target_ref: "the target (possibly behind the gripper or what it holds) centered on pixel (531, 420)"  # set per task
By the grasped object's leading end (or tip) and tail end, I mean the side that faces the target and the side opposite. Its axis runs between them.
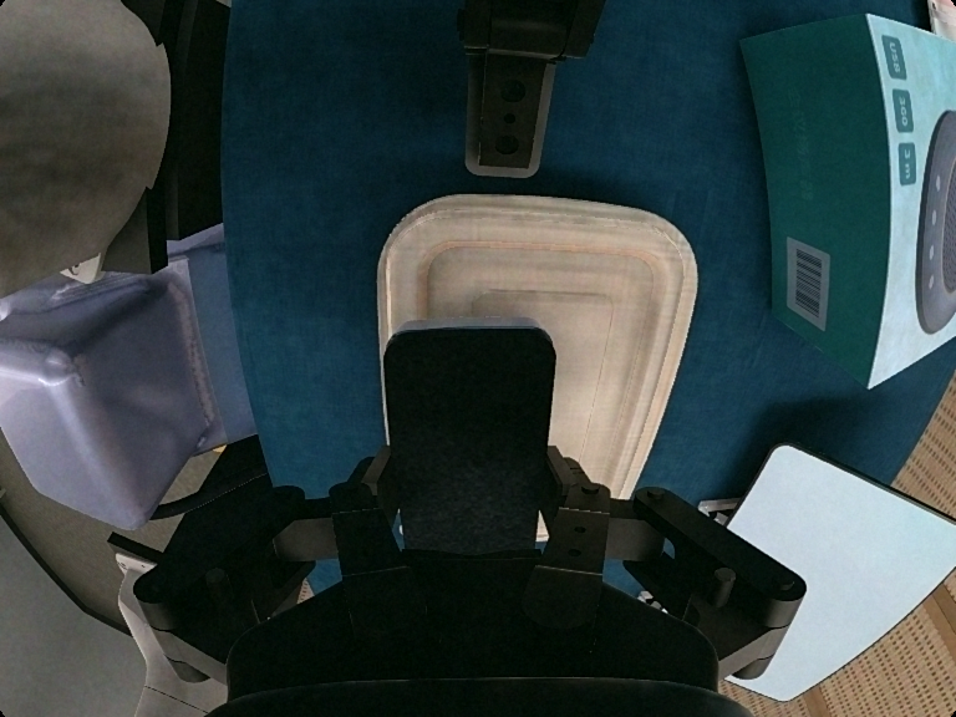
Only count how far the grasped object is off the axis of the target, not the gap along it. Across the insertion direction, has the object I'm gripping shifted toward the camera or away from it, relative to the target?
It has shifted away from the camera.
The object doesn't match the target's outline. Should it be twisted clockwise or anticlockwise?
clockwise
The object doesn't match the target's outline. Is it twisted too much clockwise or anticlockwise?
anticlockwise
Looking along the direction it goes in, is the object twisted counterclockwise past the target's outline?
Yes.
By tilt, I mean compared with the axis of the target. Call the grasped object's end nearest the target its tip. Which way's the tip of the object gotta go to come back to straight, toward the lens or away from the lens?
Toward
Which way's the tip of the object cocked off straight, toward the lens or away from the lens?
Away
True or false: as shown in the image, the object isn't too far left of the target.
False
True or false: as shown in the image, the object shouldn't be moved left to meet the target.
True
